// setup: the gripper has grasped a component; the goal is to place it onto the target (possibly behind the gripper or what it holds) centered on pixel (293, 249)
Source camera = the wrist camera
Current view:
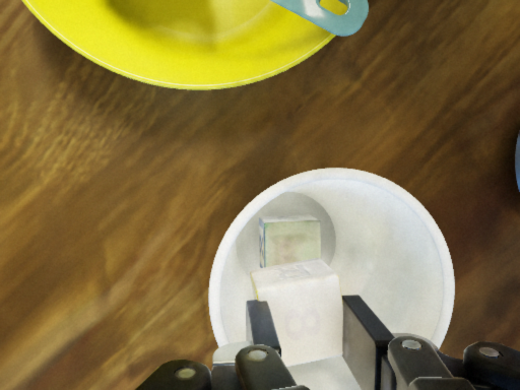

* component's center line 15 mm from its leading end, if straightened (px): (297, 309)
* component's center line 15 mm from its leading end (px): (297, 310)

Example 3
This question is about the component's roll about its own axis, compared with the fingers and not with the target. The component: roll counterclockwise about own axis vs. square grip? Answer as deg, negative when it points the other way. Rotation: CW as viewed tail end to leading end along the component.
8

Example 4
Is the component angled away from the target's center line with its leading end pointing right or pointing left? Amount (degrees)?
0°

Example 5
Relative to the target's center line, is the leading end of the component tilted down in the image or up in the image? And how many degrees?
1° up

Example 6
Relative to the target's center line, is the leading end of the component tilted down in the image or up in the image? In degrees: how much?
1° up
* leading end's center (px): (290, 297)

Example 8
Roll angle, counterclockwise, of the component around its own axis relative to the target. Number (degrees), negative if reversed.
8

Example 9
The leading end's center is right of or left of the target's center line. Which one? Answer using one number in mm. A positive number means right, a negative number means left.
-11

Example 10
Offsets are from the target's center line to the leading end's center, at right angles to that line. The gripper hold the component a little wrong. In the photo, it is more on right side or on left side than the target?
Left side
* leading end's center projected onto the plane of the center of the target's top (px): (273, 268)

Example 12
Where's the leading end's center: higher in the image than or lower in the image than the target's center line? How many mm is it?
9 mm lower

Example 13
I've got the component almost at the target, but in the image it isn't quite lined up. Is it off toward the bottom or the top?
bottom

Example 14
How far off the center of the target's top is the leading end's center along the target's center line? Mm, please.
Can't tell exactly from nearly end-on: roughly 33 to 59 mm. A look from the side would help.
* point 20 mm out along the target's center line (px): (300, 257)
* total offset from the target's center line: 14 mm
